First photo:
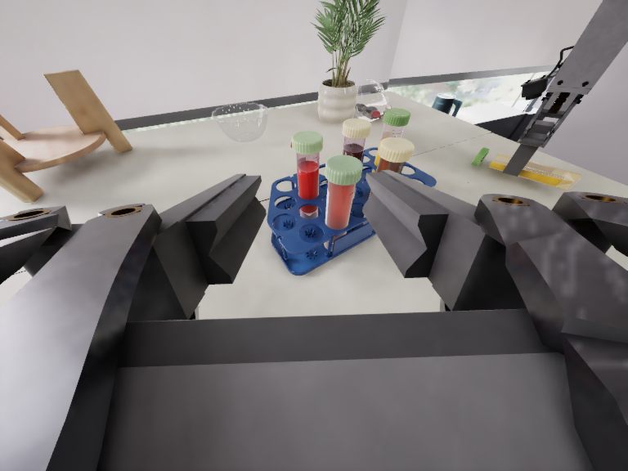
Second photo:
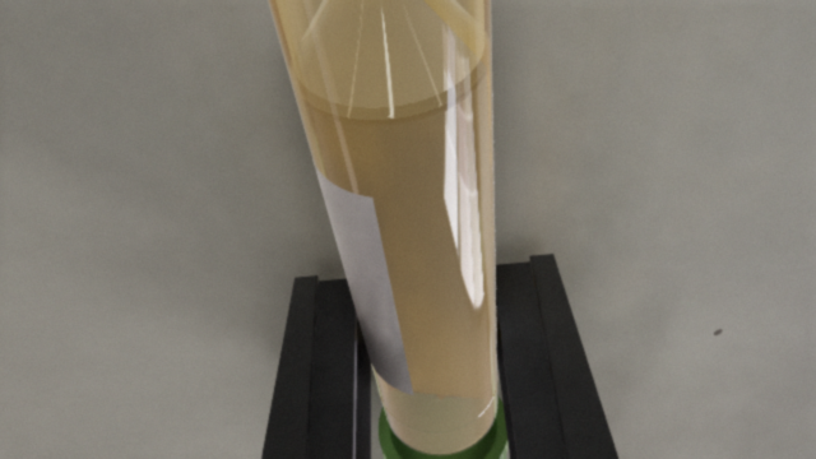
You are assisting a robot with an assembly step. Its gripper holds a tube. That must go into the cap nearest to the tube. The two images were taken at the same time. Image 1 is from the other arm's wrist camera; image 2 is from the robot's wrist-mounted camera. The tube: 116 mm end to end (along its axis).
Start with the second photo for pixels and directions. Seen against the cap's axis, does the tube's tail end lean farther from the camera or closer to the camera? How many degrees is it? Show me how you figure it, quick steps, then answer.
Leading end at (440, 401)
50 mm back along its center line: (422, 277)
If it were straight, that would be at (426, 261)
The difference has a component of 14.7 px closer to the camera
At about 3.92 px/mm, that's 14.7 / 3.92 = 3.8 mm
Its tail end leans asin(3.8 / 50) = 4° that way, so its leading end points farther from the camera
So: Closer, 4°

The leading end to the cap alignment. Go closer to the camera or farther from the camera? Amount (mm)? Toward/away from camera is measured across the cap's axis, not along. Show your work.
The second photo: leading end at (440, 401), cap at (442, 424)
The first photo: leading end at (493, 160), cap at (483, 158)
Let g be the gap along the axis, d the offset away from the second photo's camera, and s the offset to the right in the second photo
s ≈ 0.1 mm
In the second photo it looks 5.3 mm out along the axis: 0.49 g + 0.87 d = 5.3
In the first photo it looks 15.7 mm out along the axis: 1.0 g + 0.03 d - 0.06 s = 15.7
Solving: g = 15.8 mm, d = -2.8 mm
So: Farther, 2.8 mm

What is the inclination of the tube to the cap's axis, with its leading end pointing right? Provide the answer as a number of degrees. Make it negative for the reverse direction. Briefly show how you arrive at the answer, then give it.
Leading end at (440, 401)
50 mm back along its center line: (422, 277)
If it were straight, that would be at (426, 261)
The difference has a component of 5.9 px left
At about 5.28 px/mm, that's 5.9 / 5.28 = 1.1 mm
Its tail end leans asin(1.1 / 50) = 1° that way, so its leading end points right
So: 1

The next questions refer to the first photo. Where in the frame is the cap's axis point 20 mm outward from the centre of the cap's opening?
(494, 162)

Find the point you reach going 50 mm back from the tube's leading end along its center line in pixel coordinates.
(525, 168)

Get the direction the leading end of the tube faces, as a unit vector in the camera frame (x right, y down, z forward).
[-0.70, -0.51, 0.50]

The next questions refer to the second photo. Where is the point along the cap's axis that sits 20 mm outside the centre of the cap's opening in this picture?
(438, 381)

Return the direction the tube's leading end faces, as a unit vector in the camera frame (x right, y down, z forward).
[0.11, 0.65, 0.75]

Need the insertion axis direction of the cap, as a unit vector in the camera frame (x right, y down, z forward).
[0.09, 0.71, 0.70]

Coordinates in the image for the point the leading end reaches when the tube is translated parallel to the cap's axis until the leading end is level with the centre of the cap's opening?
(444, 433)

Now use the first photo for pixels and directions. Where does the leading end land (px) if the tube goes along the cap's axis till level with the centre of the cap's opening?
(484, 156)

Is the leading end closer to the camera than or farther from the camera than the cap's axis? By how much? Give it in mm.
Closer, 1.2 mm

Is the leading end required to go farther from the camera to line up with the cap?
Yes
